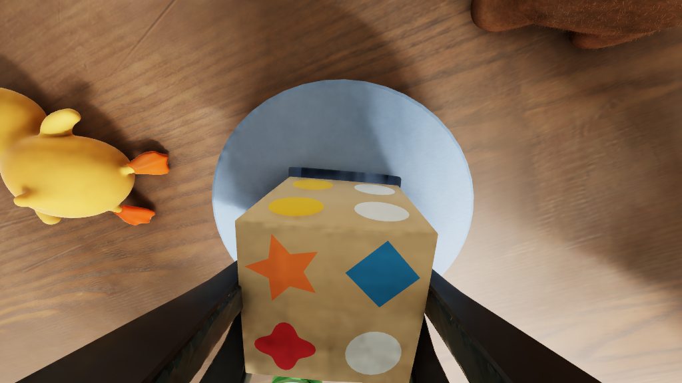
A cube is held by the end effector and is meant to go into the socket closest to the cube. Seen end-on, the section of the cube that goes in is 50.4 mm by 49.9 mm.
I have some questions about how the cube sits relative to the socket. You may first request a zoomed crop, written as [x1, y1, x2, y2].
[220, 110, 470, 360]
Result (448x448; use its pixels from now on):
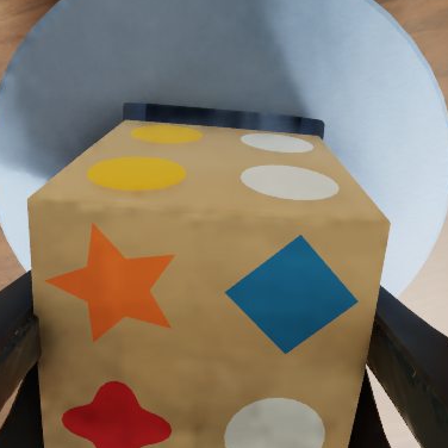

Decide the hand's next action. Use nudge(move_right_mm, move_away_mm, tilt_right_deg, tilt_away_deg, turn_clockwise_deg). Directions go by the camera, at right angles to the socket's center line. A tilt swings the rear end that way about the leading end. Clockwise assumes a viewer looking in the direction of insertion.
nudge(0.2, -3.3, 0, 6, 1)

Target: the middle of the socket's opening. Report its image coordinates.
(215, 200)

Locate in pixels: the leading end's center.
(213, 215)

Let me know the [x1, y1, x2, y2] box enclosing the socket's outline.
[120, 98, 328, 286]

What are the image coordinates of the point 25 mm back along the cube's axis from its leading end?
(209, 269)

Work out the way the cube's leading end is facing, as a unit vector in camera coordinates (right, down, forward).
[0.03, -0.28, 0.96]

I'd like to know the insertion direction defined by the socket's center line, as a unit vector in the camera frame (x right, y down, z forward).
[0.04, -0.37, 0.93]

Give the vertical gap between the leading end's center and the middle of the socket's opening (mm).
2.3

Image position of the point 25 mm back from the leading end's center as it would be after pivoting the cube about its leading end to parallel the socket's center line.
(207, 279)

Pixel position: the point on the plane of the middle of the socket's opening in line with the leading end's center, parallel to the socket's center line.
(213, 211)

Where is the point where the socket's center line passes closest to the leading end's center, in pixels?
(215, 205)

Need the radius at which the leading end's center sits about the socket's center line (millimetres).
3.3
